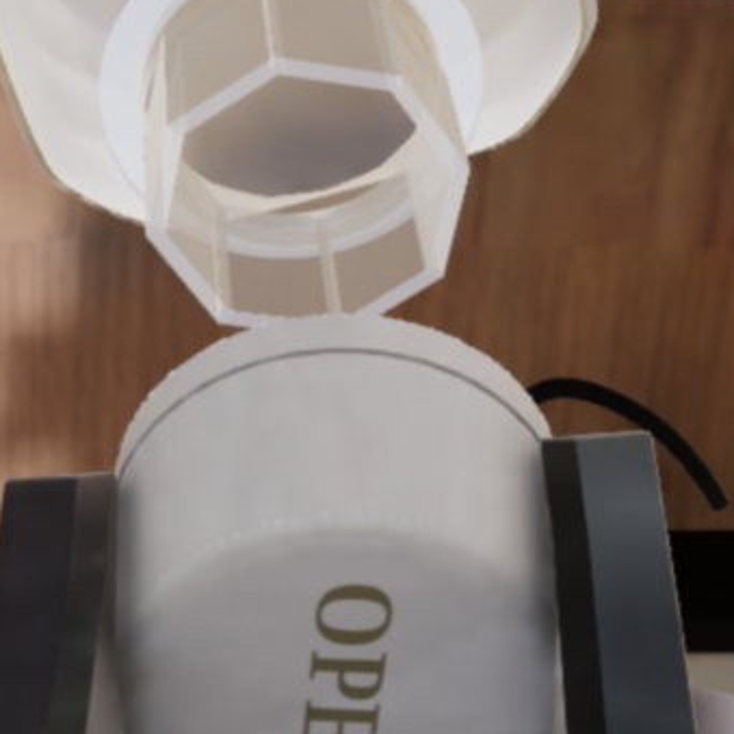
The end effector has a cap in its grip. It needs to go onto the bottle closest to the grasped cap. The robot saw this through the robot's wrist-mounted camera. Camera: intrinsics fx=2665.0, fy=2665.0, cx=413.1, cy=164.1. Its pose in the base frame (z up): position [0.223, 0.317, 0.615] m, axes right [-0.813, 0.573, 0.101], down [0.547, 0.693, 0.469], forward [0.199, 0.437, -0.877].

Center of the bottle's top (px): (307, 203)
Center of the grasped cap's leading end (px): (336, 489)
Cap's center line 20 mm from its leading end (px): (341, 692)
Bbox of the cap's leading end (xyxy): [115, 311, 558, 652]
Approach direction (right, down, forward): [-0.10, -0.47, 0.88]
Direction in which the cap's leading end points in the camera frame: [-0.04, -0.55, 0.84]
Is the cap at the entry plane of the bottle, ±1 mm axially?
No
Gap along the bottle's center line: 29.7 mm
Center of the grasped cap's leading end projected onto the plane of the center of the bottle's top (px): (308, 274)
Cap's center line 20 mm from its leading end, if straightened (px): (361, 671)
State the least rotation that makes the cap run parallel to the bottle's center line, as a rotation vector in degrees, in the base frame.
[2, -6, 0]
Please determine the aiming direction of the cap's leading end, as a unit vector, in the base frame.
[-0.10, -0.03, -0.99]
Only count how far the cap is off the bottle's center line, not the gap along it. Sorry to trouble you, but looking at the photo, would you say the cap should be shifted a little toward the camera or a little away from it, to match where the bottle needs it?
toward
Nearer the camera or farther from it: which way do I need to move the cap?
Nearer the camera.
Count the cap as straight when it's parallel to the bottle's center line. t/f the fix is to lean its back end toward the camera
true
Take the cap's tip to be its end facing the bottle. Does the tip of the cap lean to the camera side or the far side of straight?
It leans to the camera side, by 5°.
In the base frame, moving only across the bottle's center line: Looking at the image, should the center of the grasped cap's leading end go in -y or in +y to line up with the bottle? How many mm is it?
-y, 5.4 mm
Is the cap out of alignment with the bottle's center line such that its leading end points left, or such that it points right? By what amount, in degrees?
Right, 4°
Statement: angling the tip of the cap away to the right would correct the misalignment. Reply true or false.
false
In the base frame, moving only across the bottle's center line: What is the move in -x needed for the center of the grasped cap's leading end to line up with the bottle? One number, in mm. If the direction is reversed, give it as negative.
3.8
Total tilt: 6°
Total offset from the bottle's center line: 6.5 mm
